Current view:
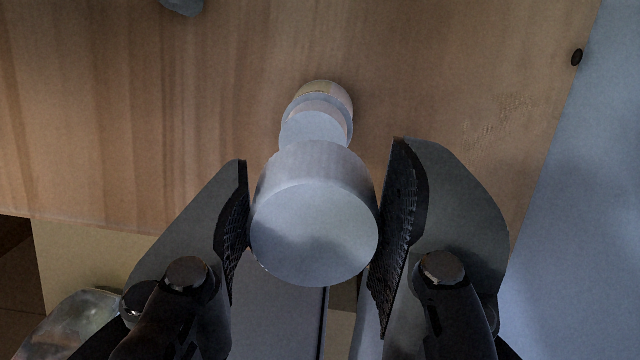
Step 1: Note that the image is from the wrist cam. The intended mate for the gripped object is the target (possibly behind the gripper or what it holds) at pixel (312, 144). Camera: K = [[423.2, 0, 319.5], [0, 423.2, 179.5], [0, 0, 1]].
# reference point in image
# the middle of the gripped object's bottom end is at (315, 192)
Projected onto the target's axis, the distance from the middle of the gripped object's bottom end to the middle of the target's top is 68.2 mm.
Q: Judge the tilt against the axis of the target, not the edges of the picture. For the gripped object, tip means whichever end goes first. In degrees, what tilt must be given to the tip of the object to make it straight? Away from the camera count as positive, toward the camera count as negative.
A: +5°
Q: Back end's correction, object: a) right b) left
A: b
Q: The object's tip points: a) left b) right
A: a
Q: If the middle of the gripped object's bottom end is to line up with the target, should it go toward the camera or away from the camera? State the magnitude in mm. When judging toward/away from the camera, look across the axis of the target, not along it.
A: away, 7.7 mm
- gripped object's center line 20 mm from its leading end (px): (314, 230)
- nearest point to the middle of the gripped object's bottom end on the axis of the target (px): (293, 209)
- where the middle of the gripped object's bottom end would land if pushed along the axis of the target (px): (327, 131)
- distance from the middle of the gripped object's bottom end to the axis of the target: 9.5 mm
